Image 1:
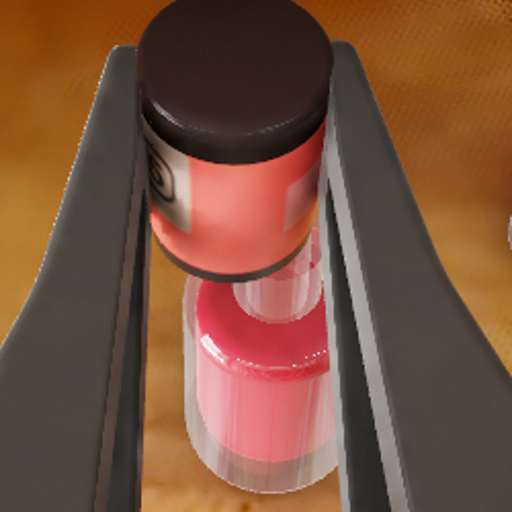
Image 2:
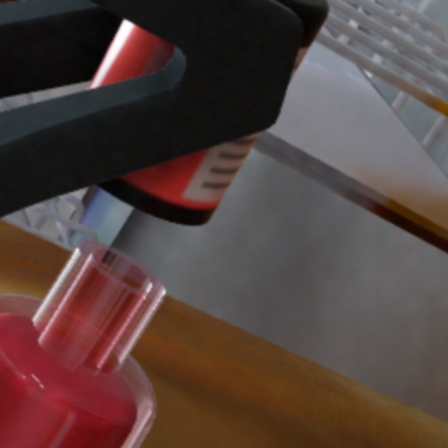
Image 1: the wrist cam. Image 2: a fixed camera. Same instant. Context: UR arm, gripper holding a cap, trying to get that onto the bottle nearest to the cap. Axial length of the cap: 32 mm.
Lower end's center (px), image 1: [231, 210]
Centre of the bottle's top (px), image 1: [279, 240]
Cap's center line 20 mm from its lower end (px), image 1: [234, 118]
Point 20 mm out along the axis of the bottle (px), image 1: [283, 149]
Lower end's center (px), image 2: [136, 178]
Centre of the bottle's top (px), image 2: [122, 269]
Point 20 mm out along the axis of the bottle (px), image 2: [203, 139]
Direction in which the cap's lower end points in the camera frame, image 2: [-0.47, 0.83, 0.30]
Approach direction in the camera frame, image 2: [-0.51, 0.82, 0.26]
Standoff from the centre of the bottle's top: 9.7 mm
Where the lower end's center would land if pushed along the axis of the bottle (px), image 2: [97, 240]
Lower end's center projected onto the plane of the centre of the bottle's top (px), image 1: [232, 252]
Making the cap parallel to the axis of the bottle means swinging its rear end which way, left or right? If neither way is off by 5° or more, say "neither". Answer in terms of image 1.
neither
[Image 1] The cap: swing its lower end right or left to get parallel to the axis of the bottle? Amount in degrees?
Right, 1°
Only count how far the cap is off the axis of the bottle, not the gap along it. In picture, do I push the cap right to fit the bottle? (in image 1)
Yes
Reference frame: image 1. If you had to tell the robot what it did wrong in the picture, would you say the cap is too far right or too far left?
I'd say it's too far left.
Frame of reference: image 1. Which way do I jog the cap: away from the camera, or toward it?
away
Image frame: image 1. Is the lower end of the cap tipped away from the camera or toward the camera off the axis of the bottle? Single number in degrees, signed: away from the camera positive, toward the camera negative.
4
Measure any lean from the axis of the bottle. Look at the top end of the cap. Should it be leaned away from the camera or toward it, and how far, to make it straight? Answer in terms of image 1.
Away from the camera, 4 degrees
